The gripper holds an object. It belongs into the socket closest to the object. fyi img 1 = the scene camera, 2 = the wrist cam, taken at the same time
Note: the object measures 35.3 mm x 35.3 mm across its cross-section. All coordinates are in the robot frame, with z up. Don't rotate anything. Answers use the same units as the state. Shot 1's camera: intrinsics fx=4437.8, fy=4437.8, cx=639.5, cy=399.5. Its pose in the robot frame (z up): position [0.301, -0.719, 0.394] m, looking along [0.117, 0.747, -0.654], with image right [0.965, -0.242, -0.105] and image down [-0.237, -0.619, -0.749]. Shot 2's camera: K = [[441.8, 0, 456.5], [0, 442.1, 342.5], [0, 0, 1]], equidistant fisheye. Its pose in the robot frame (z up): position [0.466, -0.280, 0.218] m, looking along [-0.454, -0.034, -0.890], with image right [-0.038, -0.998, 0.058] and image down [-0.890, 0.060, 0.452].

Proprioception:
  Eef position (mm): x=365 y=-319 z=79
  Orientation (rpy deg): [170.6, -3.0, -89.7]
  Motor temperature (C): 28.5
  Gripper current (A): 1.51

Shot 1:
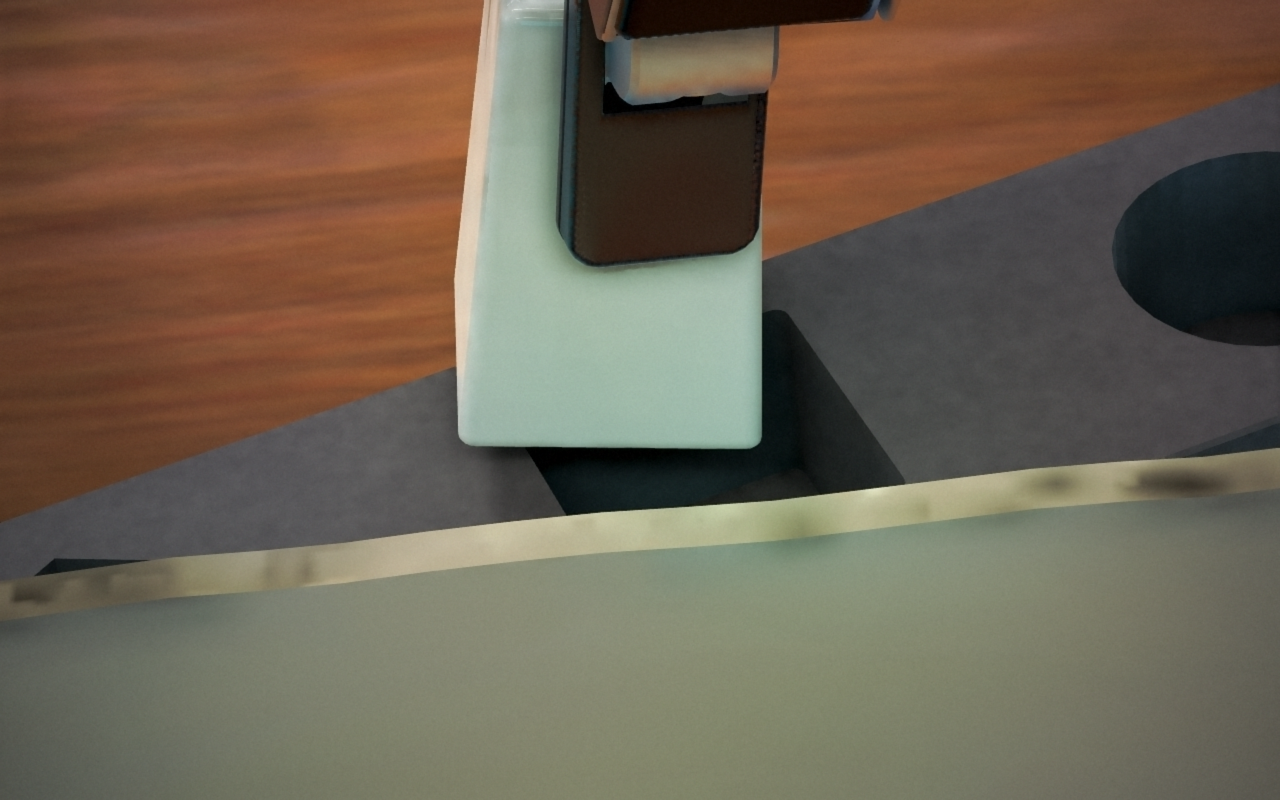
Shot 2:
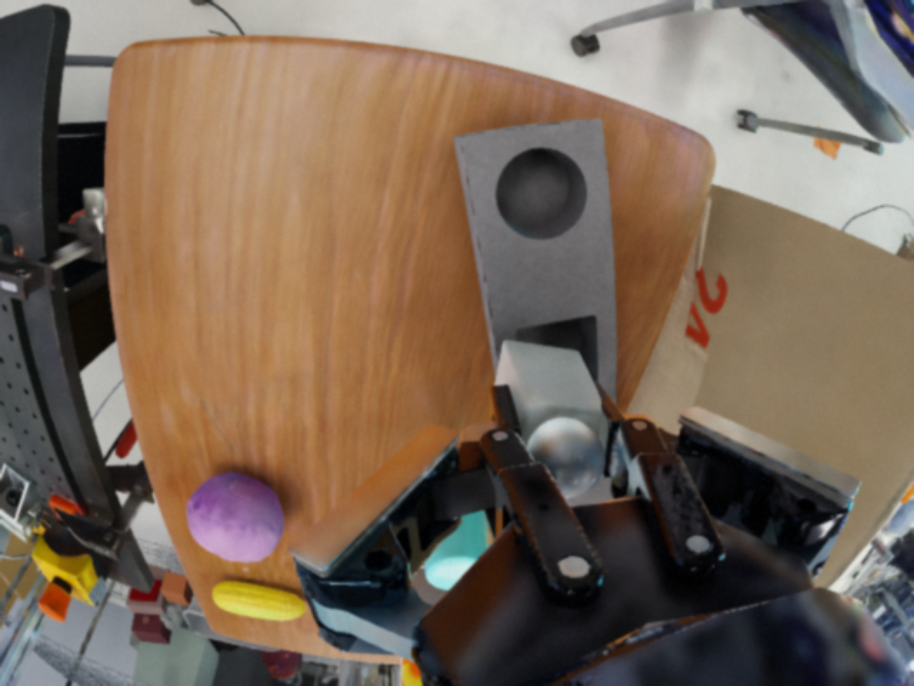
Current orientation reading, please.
[170.6, -3.0, -89.7]
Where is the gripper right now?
x=365 y=-319 z=79
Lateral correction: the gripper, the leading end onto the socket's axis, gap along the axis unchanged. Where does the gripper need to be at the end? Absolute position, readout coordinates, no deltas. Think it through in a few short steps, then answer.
Now at x=365 y=-319 z=79
Move by x=8 y=-13 z=0
x: 365 + 8 = 373
y: -319 - 13 = -332
z: 79 + 0 = 79
Answer: x=373 y=-332 z=79
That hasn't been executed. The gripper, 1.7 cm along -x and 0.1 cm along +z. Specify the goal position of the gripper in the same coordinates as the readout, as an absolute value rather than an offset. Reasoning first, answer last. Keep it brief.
Now at x=365 y=-319 z=79
Move by x=-17 y=0 z=1
x: 365 - 17 = 348
y: -319 + 0 = -319
z: 79 + 1 = 80
Answer: x=348 y=-319 z=80
